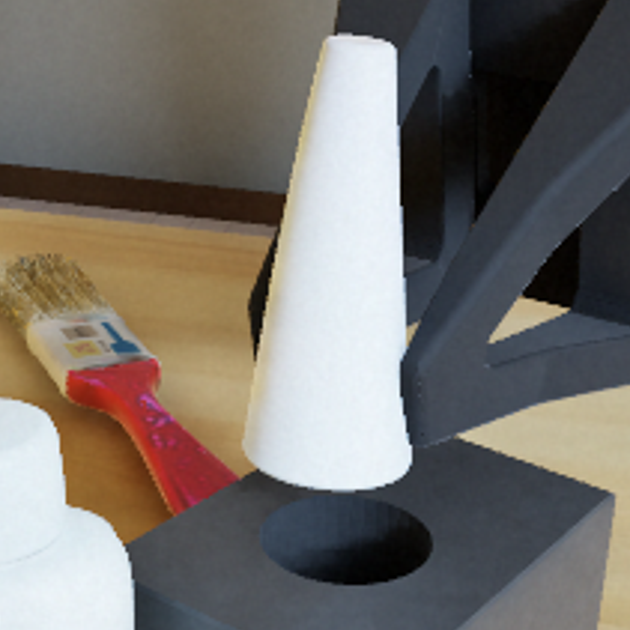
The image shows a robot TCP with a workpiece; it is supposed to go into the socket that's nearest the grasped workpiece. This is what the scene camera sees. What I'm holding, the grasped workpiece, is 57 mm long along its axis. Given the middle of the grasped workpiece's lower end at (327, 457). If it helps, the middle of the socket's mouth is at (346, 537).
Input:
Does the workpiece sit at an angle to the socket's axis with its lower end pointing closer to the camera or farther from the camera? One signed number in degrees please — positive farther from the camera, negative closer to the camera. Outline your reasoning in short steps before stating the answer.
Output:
Lower end at (327, 457)
50 mm back along its center line: (355, 93)
If it were straight, that would be at (339, 98)
The difference has a component of 6.7 px farther from the camera
At about 1.91 px/mm, that's 6.7 / 1.91 = 3.5 mm
Its top leans asin(3.5 / 50) = 4° that way, so its lower end points closer to the camera
=> -4
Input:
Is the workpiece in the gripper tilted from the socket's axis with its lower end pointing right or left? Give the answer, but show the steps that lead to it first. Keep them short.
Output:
Lower end at (327, 457)
50 mm back along its center line: (355, 93)
If it were straight, that would be at (339, 98)
The difference has a component of 15.6 px right
At about 8.14 px/mm, that's 15.6 / 8.14 = 1.9 mm
Its top leans asin(1.9 / 50) = 2° that way, so its lower end points left
=> Left
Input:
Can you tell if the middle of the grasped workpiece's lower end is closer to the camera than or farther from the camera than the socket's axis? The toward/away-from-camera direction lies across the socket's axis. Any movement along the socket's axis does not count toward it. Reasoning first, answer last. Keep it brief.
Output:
Lower end at (327, 457), socket at (346, 537)
Gap along the axis ≈ 9.8 mm
Pushed straight in, it lands at (324, 517)
Its miss has a component of 19.4 px farther from the camera
Scale that way ≈ 3.76 px/mm
Offset = 19.4 / 3.76 = 5.2 mm
=> Farther
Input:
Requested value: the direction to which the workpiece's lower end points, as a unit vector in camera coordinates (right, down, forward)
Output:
[-0.12, 0.93, 0.36]
